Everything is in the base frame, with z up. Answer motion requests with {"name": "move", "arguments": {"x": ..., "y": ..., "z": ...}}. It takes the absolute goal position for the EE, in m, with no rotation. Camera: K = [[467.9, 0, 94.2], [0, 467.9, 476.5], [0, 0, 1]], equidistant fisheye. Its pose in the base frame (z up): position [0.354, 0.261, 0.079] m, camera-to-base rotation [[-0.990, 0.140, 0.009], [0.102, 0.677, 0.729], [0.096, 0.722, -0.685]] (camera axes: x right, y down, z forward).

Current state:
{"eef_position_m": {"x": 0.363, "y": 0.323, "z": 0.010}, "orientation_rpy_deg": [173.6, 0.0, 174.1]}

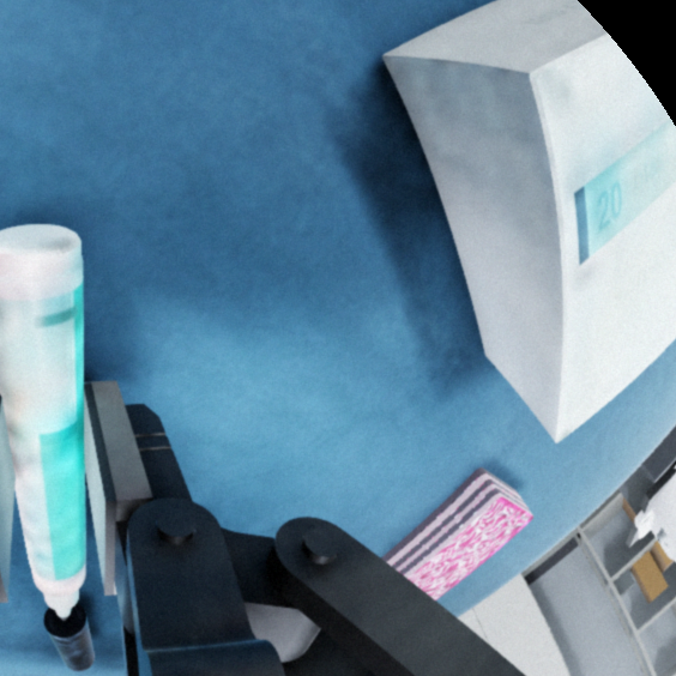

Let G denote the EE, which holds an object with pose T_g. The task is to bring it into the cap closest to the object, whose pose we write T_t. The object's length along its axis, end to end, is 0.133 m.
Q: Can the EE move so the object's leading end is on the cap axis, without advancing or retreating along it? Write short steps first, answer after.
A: Now at {"x": 0.363, "y": 0.323, "z": 0.010}
Move by {"x": 0.000, "y": 0.000, "z": -0.002}
x: 0.363 + 0.000 = 0.363
y: 0.323 + 0.000 = 0.323
z: 0.010 - 0.002 = 0.008
Final answer: {"name": "move", "arguments": {"x": 0.363, "y": 0.323, "z": 0.008}}
